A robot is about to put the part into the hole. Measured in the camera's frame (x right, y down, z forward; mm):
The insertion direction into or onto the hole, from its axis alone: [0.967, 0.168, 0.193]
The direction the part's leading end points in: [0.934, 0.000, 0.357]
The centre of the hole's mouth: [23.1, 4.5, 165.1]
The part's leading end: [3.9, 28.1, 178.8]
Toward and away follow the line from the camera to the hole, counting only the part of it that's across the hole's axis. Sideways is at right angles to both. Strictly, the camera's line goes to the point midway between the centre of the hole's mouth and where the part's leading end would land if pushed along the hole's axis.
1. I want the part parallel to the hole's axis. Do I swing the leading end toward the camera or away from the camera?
Toward

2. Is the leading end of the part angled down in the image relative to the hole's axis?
No

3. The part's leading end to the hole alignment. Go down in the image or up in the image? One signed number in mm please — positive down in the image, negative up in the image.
-25

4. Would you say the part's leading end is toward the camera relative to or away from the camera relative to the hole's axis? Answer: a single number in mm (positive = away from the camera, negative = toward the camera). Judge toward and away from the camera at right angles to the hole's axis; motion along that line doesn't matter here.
18
